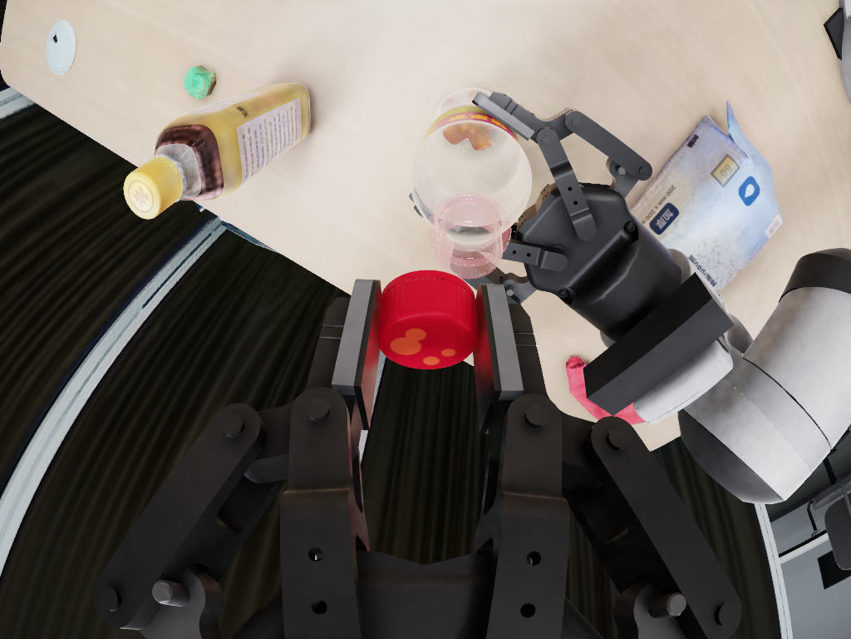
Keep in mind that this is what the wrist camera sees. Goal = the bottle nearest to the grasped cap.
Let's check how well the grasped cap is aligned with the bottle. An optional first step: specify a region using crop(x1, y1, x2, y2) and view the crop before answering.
crop(360, 150, 600, 390)
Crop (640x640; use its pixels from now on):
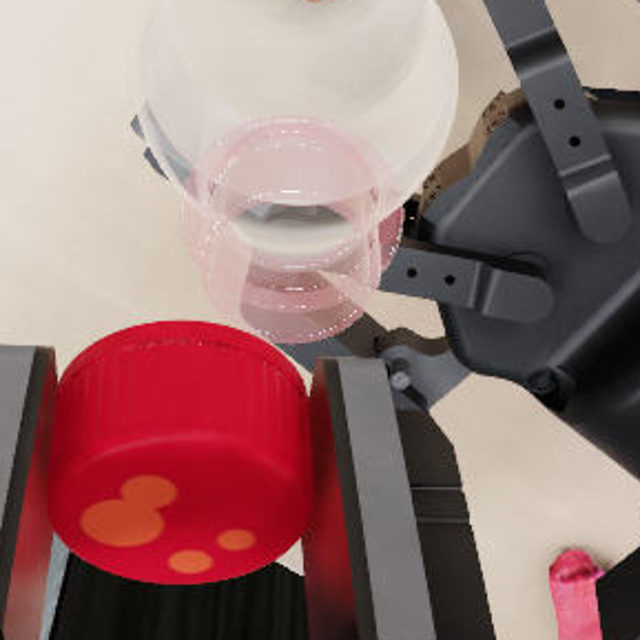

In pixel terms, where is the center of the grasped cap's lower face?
(181, 408)

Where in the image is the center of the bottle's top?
(290, 271)

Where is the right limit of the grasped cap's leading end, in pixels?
(307, 410)

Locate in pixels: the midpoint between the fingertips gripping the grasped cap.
(182, 451)

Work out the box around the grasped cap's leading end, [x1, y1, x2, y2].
[54, 318, 308, 483]

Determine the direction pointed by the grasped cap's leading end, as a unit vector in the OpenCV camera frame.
[0.01, -0.79, 0.62]

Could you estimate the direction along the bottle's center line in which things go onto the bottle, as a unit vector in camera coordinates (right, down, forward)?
[0.09, -0.66, 0.75]

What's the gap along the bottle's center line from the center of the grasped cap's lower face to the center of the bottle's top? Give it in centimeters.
2.76 cm

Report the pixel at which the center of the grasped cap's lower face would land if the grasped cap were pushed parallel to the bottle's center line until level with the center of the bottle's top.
(199, 282)

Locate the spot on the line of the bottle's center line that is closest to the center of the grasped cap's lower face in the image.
(289, 397)

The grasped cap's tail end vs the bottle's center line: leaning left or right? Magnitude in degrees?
5.1° right

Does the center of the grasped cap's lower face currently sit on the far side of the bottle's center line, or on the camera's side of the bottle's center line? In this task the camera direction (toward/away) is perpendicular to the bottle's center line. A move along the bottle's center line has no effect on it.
far side

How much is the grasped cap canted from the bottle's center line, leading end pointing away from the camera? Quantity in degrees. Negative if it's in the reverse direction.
-10.4

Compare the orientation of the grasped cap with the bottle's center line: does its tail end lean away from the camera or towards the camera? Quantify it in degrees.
10.4° away

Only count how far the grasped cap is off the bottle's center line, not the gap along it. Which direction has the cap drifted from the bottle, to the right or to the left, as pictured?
It has drifted to the left.

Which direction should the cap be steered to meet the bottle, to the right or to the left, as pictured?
It should be steered to the right.

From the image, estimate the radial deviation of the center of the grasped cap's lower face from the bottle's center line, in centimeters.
1.26
